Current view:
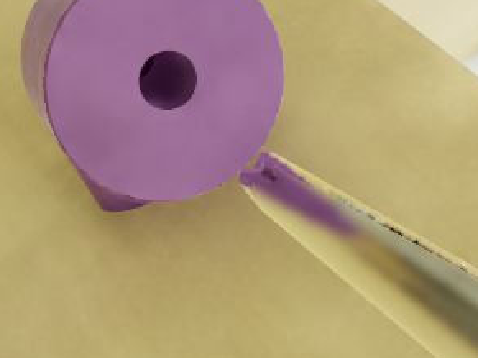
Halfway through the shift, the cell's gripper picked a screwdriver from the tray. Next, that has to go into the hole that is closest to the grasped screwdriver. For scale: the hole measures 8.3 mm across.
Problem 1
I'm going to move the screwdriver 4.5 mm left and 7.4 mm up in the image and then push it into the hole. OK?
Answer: Not yet. Swing the screwdriver's rear end 6° right and 5° down in the image, pivoting on its leading end. Then make that move, and push it straight in.
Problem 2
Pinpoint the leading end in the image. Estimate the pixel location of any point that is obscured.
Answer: [257, 173]
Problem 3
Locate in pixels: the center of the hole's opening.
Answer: [168, 80]
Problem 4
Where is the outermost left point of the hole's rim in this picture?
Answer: [138, 81]
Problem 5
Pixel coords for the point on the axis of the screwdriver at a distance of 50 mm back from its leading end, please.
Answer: [412, 280]
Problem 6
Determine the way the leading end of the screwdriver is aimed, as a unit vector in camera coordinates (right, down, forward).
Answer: [-0.12, 0.02, 0.99]
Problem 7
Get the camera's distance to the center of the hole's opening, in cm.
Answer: 14.9 cm
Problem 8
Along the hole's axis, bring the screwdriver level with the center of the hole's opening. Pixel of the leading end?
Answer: [199, 131]
